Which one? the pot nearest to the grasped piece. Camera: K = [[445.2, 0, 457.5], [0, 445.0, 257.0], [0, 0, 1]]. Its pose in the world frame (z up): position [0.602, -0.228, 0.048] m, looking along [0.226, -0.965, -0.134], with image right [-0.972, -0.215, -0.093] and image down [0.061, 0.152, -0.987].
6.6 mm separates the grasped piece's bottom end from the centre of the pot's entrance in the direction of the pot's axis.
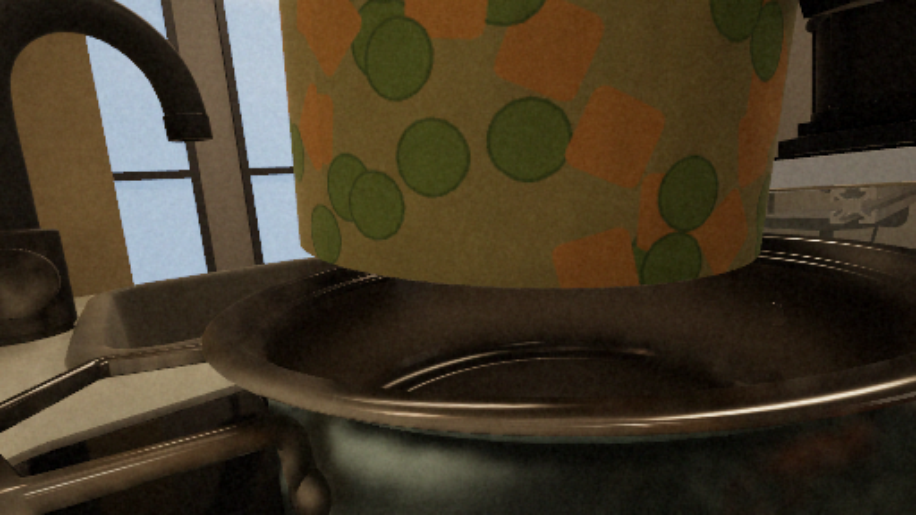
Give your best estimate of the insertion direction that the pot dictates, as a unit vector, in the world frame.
[0.00, 0.00, -1.00]
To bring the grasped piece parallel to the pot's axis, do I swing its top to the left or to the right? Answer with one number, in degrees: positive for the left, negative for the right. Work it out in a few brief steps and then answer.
Bottom at (515, 229)
30 mm back along its center line: (520, 24)
If it were straight, that would be at (500, 31)
The difference has a component of 21.0 px to the right
At about 6.89 px/mm, that's 21.0 / 6.89 = 3.0 mm
Its top leans asin(3.0 / 30) = 6° that way, so its bottom points to the left
=> +6
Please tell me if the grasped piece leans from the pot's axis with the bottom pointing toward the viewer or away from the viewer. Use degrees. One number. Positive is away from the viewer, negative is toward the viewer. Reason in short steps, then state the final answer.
Bottom at (515, 229)
30 mm back along its center line: (520, 24)
If it were straight, that would be at (500, 31)
The difference has a component of 5.8 px toward the viewer
At about 2.43 px/mm, that's 5.8 / 2.43 = 2.4 mm
Its top leans asin(2.4 / 30) = 5° that way, so its bottom points away from the viewer
=> +5
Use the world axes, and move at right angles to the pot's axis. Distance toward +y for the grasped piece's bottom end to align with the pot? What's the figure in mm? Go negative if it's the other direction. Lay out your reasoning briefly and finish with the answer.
Move to the right ≈ 4.6 mm, along [-1.00, -0.06, 0.00]
Move away from the viewer ≈ 2.2 mm, along [0.06, -1.00, 0.00]
y: 4.6 × -0.06 + 2.2 × -1.0 = -2.5 mm
=> -2.5
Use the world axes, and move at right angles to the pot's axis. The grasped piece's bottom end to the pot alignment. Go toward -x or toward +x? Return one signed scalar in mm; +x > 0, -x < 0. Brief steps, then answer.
Move to the right ≈ 4.6 mm, along [-1.00, -0.06, 0.00]
Move away from the viewer ≈ 2.2 mm, along [0.06, -1.00, 0.00]
x: 4.6 × -1.0 + 2.2 × 0.06 = -4.5 mm
=> -4.5
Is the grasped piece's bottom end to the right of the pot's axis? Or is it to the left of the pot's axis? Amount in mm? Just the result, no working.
4.6 mm left
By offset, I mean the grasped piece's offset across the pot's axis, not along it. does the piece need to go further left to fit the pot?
no
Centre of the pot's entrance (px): (546, 266)
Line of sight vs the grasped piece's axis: 80 degrees
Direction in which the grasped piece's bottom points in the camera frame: [0.00, 0.97, 0.23]
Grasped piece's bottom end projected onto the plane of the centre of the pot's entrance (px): (518, 270)
